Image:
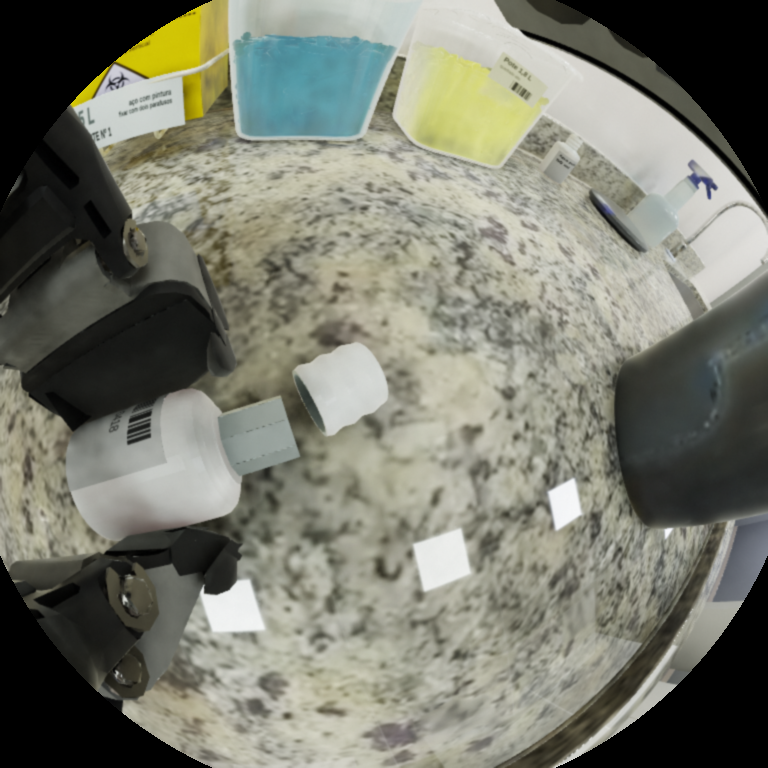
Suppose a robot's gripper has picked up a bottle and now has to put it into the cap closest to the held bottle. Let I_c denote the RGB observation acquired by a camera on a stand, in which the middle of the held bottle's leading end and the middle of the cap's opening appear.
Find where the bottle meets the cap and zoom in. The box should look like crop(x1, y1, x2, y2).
crop(90, 230, 440, 580)
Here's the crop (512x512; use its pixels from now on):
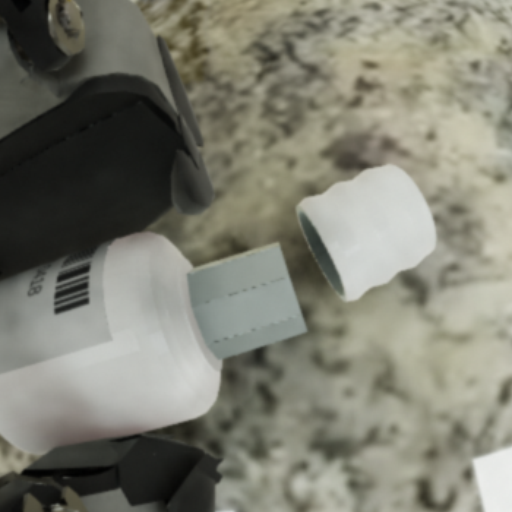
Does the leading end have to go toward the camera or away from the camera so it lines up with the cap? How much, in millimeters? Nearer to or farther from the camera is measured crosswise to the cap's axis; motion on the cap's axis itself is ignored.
away, 4.3 mm
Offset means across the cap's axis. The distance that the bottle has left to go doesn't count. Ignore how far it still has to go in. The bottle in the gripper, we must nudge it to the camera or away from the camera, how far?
Away from the camera, 4.3 mm.
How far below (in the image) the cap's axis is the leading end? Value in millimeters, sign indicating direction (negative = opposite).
2.6
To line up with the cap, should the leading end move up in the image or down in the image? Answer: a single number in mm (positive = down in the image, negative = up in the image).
-2.6
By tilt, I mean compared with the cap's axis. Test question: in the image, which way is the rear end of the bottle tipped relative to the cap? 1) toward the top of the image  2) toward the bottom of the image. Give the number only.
1
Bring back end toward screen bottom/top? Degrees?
Toward screen bottom, 10°
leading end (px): (292, 286)
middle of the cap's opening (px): (320, 254)
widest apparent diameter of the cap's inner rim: 97 px
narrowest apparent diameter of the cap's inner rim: 14 px
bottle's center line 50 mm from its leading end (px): (48, 361)
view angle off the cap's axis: 82 degrees
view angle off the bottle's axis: 90 degrees
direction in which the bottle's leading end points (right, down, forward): [0.89, -0.28, 0.35]
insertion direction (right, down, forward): [0.81, -0.43, 0.40]
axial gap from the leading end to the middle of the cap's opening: 7.6 mm
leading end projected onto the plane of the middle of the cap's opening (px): (330, 265)
